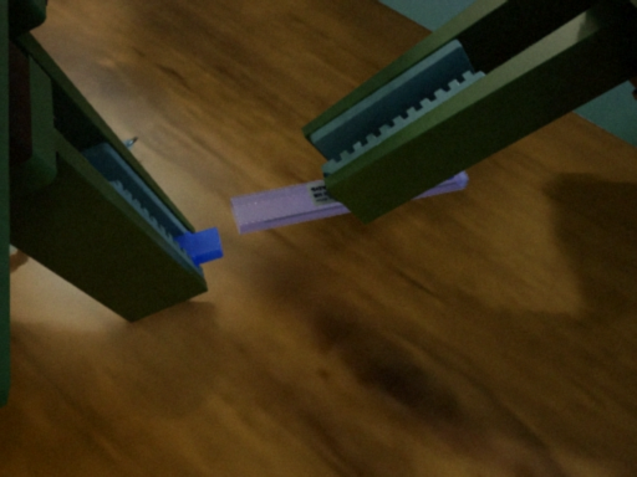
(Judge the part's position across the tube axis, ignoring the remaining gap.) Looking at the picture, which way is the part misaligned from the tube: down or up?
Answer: Down
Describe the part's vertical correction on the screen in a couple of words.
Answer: Move it up
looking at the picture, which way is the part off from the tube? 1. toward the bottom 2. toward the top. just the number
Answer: 1
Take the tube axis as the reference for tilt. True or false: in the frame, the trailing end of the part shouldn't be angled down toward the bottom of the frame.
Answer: True
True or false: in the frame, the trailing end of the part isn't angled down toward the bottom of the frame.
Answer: False
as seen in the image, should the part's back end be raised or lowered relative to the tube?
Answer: it should be raised.
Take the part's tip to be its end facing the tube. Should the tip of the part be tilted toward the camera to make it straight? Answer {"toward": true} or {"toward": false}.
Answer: {"toward": false}
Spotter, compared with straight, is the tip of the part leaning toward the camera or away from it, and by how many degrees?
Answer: Toward the camera, 12.9°
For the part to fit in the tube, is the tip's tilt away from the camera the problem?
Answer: No
